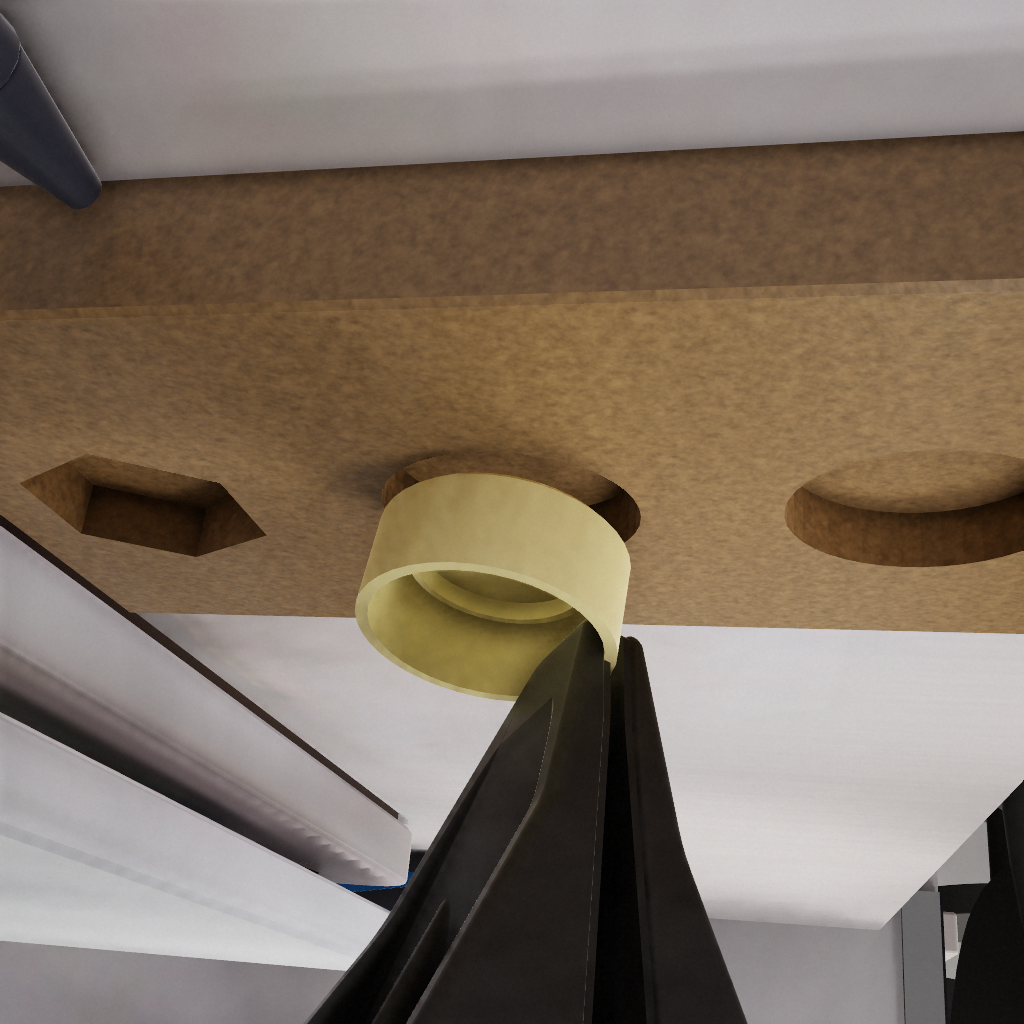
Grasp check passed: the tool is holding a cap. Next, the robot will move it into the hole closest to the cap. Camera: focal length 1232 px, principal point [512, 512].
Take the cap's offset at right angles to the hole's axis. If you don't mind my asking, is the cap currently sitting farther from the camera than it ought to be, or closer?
closer

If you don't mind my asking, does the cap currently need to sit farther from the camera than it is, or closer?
farther

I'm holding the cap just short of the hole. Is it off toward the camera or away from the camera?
It's off toward the camera.

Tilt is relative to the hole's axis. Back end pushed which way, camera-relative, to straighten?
Away from the camera.

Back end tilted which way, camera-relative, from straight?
Toward the camera.

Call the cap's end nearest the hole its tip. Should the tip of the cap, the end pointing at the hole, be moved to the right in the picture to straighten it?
No
